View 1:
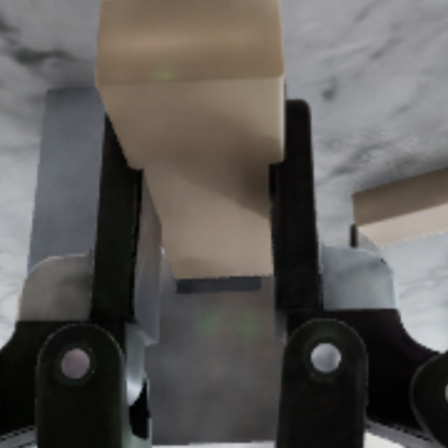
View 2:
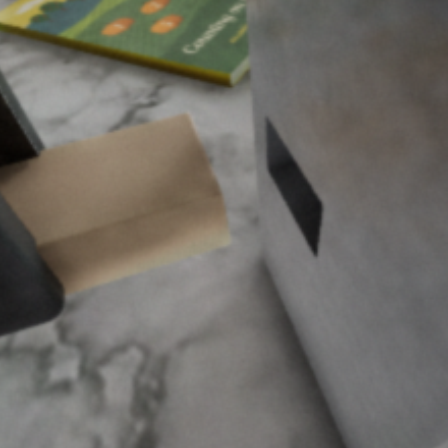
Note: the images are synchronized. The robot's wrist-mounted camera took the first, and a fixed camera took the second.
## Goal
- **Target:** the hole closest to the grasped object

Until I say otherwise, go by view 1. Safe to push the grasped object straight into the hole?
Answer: No. Shift the grasped object 5.6 mm to the left and 3.4 mm away from the viewer. Then push it straight in.
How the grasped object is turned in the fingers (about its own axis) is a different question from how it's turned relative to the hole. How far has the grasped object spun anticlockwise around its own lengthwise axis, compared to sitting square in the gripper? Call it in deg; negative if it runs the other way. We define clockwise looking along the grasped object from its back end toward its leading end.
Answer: 2
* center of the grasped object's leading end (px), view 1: (228, 248)
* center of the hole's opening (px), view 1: (208, 263)
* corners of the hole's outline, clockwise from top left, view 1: (157, 236), (259, 232), (261, 290), (155, 294)
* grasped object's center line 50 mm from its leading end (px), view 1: (207, 133)
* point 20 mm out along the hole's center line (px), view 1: (199, 231)
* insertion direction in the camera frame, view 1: [0.03, 0.40, 0.91]
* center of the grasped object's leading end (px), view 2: (210, 175)
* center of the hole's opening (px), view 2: (290, 184)
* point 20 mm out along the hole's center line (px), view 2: (191, 213)
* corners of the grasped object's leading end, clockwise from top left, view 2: (189, 109), (223, 194), (232, 245), (201, 162)
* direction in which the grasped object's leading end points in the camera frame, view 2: [0.95, -0.28, 0.13]
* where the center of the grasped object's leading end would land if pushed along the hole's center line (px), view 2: (278, 156)
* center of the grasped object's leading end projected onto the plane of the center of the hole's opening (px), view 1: (232, 270)
